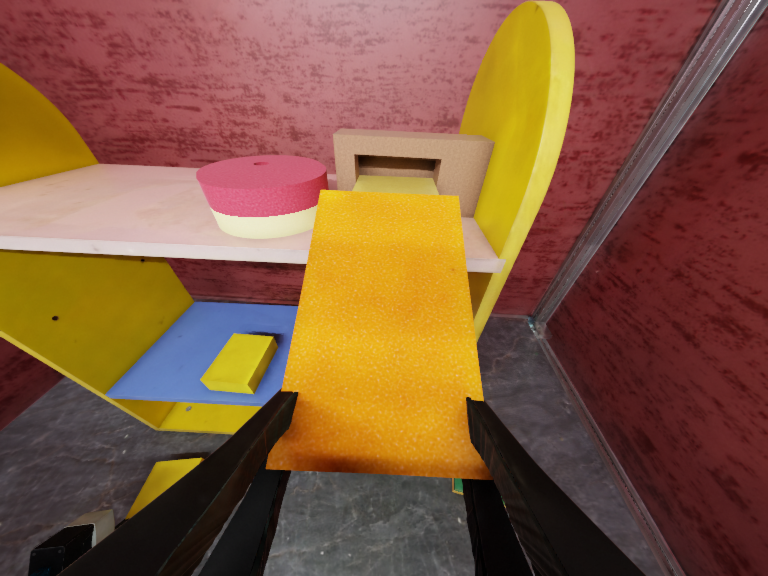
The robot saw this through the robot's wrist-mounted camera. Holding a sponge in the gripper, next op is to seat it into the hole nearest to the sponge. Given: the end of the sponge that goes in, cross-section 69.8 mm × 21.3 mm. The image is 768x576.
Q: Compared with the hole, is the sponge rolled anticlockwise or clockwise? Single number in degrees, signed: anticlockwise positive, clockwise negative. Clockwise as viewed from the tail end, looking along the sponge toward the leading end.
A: 1
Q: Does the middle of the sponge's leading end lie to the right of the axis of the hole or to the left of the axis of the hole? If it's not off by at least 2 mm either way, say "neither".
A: left
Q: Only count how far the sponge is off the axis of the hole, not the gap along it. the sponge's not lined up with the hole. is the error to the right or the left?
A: to the left
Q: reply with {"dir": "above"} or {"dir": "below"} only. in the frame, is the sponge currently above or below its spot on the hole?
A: {"dir": "above"}
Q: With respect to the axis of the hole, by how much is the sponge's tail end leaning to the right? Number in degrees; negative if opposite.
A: -1
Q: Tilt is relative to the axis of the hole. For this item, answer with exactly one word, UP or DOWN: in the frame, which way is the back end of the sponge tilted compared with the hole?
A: DOWN
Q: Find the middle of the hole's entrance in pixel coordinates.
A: [396, 171]
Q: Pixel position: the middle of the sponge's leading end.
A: [389, 207]
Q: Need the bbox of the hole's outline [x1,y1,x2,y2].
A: [354, 154, 441, 187]
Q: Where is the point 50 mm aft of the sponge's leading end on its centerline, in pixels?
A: [385, 291]
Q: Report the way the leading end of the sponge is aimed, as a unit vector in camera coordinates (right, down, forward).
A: [0.04, -0.91, 0.40]
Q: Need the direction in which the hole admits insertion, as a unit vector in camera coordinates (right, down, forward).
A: [0.03, -0.64, 0.77]
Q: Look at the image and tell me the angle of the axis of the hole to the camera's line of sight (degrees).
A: 13°
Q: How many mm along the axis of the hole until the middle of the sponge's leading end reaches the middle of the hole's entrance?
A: Unclear when looking along the axis: about 74 to 97 mm. A side view would settle it.
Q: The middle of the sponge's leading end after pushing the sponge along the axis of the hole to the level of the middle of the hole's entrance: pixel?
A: [390, 168]
